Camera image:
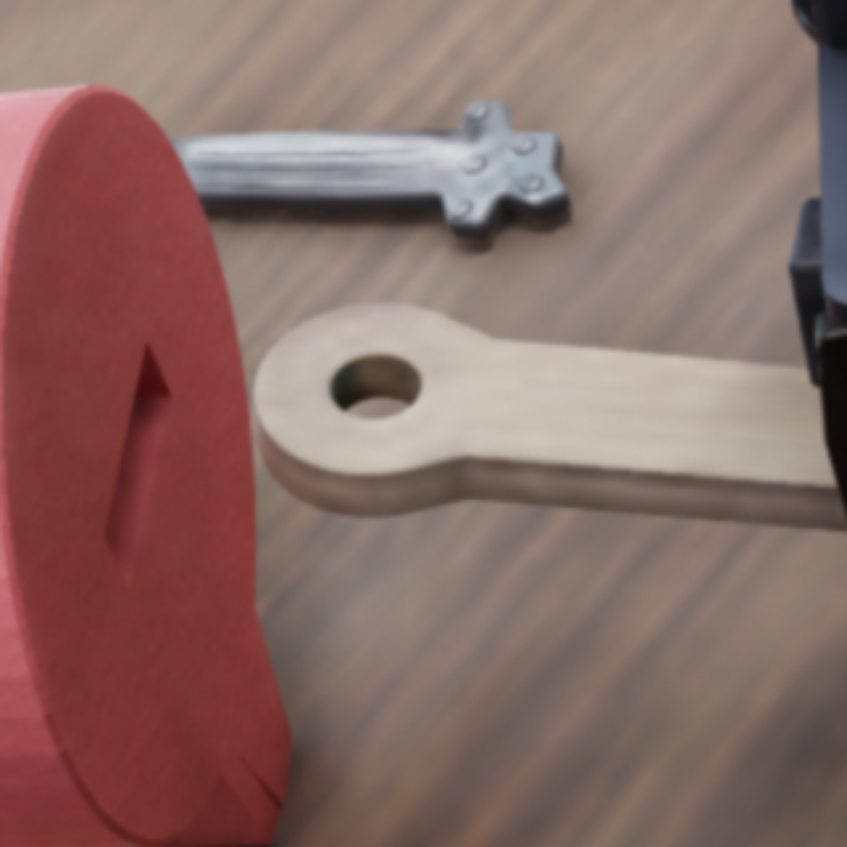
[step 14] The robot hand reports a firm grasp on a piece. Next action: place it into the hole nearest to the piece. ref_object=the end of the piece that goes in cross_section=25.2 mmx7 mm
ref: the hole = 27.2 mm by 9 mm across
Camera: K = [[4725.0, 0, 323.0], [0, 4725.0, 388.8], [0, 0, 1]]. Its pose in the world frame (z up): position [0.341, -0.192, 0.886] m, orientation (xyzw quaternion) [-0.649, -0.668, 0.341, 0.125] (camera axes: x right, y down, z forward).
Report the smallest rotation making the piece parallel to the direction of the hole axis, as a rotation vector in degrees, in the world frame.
[11, 0, 4]

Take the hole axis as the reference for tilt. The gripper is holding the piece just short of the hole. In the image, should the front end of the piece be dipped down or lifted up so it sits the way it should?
down

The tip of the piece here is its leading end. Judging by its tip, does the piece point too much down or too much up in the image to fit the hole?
up

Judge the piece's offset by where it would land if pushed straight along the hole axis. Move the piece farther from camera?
Yes

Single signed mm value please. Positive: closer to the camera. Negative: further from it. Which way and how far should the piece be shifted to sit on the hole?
-2.6

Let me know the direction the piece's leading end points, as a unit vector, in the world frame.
[-0.06, -0.98, 0.18]

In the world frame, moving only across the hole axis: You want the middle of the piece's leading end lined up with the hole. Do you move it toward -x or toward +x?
+x

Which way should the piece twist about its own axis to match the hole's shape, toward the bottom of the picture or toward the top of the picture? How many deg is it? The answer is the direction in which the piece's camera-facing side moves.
4° down

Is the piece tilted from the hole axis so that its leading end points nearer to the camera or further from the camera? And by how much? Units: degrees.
6° nearer

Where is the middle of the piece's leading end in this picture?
[258, 398]

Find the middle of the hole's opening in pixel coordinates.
[138, 464]

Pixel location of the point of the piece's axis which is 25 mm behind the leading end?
[494, 419]

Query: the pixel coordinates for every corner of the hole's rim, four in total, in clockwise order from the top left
[146, 340], [171, 395], [129, 590], [103, 536]

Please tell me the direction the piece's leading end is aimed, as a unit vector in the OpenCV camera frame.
[-0.98, -0.09, 0.19]

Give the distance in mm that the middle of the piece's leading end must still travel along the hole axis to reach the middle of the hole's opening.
14.6 mm

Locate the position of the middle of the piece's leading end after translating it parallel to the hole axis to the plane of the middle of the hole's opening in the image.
[126, 408]
